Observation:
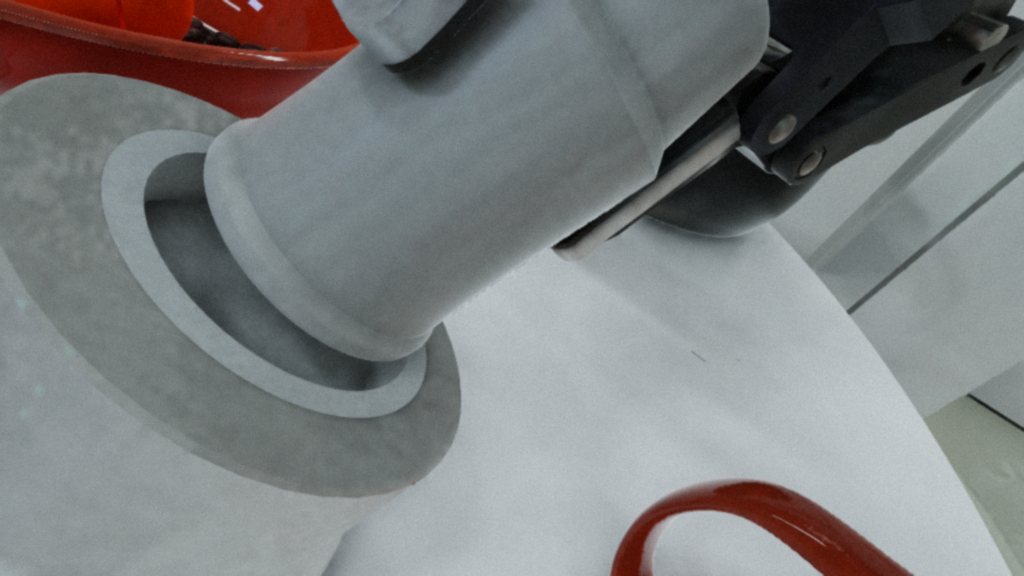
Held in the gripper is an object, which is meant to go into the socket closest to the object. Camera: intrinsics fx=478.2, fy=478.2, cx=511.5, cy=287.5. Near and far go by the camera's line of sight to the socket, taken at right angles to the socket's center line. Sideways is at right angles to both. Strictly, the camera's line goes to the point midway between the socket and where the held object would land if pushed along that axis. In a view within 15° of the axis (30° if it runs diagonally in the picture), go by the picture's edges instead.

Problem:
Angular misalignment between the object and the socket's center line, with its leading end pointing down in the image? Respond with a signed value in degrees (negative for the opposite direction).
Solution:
-5
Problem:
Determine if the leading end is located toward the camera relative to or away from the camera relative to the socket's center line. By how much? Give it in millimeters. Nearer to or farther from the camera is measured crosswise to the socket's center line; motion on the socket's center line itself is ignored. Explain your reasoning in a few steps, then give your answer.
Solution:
Leading end at [331, 246], socket at [304, 267]
Gap along the axis ≈ 2.8 mm
Pushed straight in, it lands at [320, 256]
Its miss has a component of 18.7 px away from the camera
Scale that way ≈ 2.98 px/mm
Offset = 18.7 / 2.98 = 6.3 mm
Final answer: Away, 6.3 mm
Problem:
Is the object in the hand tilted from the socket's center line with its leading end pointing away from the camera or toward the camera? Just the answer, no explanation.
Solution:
Away
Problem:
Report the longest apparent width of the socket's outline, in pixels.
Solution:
320 px
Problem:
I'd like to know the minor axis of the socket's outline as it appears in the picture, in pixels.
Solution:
157 px
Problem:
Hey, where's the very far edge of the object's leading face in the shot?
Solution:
[371, 210]
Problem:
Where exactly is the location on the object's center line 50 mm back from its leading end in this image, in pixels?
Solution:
[580, 62]
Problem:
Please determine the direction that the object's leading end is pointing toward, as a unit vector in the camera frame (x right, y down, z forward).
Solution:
[-0.82, 0.51, 0.27]
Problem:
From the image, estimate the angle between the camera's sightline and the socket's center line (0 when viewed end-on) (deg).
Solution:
60°
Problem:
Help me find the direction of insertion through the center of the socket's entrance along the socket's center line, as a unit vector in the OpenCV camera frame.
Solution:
[-0.77, 0.60, 0.24]
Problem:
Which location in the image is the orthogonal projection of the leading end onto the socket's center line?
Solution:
[316, 257]
